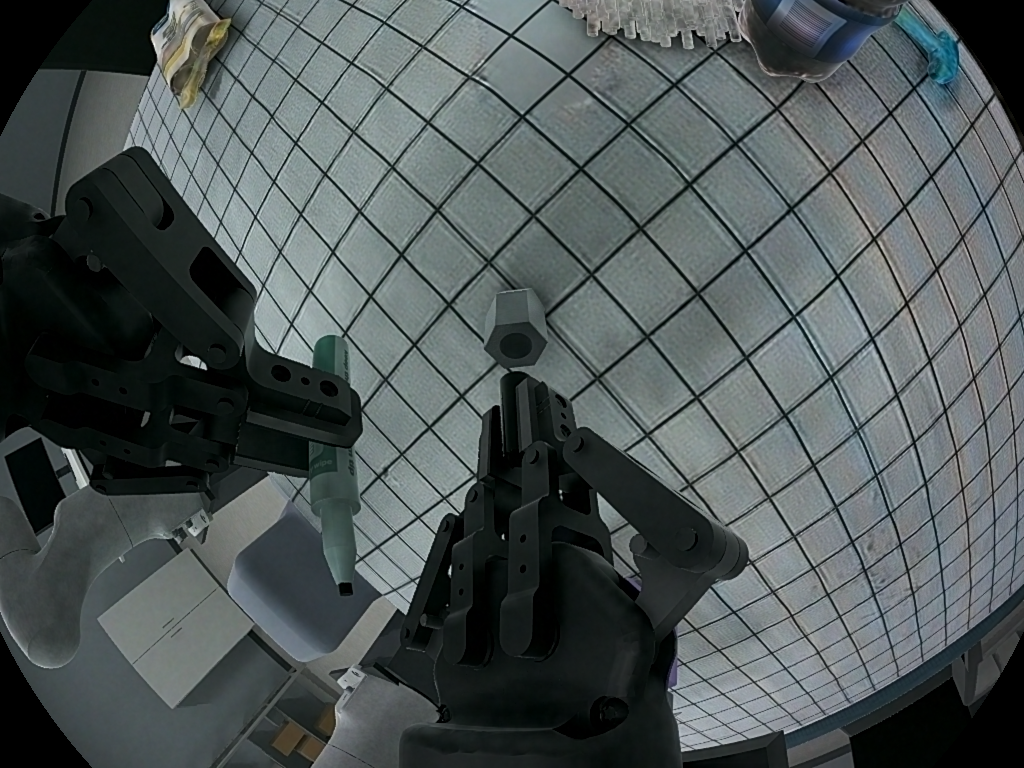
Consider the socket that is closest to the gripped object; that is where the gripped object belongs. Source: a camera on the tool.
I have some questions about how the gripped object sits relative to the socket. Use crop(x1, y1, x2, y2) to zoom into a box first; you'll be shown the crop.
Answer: crop(400, 330, 610, 540)
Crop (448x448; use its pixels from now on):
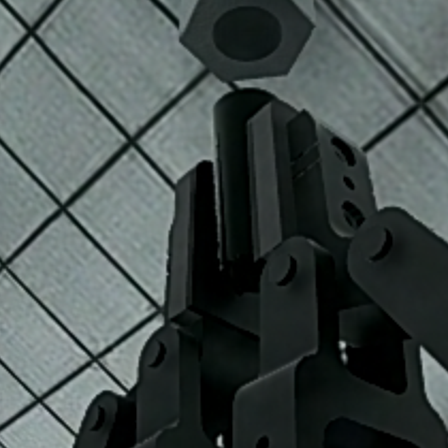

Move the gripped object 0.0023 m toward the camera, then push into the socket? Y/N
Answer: Yes. It's already straight, so go ahead.

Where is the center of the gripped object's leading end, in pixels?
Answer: [248, 114]

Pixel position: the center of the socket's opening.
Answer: [247, 34]

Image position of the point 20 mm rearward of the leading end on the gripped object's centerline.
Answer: [252, 184]

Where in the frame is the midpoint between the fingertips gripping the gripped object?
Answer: [262, 184]

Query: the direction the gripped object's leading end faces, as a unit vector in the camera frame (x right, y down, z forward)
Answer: [-0.04, -0.69, 0.72]

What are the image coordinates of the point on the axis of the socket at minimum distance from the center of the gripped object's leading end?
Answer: [249, 106]

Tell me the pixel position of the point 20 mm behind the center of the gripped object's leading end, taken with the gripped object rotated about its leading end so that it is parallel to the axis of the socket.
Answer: [250, 183]

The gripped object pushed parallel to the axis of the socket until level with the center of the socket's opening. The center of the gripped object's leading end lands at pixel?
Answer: [245, 42]

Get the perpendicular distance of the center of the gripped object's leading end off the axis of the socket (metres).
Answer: 0.0024
